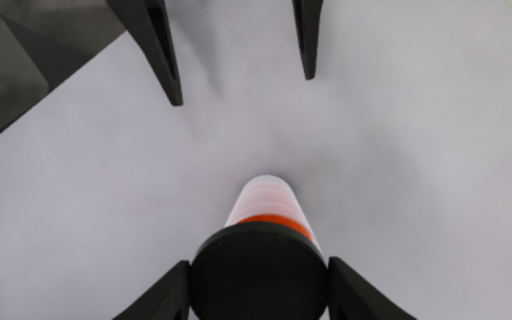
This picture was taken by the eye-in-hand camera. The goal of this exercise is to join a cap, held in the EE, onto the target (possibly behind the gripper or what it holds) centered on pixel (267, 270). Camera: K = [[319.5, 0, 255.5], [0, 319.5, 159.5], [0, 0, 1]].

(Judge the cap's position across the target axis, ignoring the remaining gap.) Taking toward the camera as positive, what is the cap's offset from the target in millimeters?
2.9 mm
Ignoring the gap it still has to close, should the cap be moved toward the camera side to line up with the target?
No
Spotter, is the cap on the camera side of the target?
Yes
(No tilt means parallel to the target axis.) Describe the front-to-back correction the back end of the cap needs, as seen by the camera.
Leaning toward the camera
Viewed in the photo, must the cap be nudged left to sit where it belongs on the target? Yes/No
No
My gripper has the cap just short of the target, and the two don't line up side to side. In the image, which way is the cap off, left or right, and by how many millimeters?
Left, 3.1 mm
